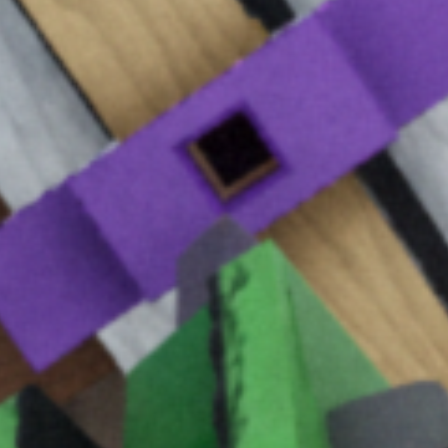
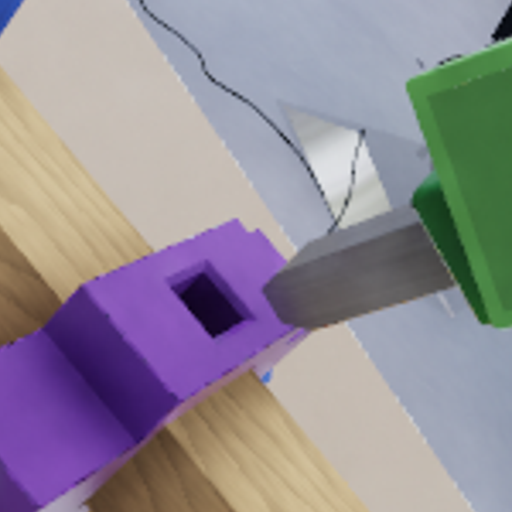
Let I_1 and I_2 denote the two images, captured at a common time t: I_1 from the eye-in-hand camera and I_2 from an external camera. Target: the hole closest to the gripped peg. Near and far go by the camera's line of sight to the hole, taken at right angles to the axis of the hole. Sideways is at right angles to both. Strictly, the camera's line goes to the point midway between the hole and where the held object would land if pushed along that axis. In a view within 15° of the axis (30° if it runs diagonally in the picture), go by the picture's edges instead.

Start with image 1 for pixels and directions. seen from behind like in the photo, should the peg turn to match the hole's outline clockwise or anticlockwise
clockwise

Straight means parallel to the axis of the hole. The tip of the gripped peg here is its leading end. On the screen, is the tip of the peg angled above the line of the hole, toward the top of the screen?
Yes

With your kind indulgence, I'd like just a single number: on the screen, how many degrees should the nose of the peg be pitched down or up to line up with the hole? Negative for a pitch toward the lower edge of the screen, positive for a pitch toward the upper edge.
-22.4°

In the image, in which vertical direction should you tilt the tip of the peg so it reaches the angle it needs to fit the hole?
Down

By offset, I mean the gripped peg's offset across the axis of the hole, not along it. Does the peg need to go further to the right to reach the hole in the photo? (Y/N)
Y

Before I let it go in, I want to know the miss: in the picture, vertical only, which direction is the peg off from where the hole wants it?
Down
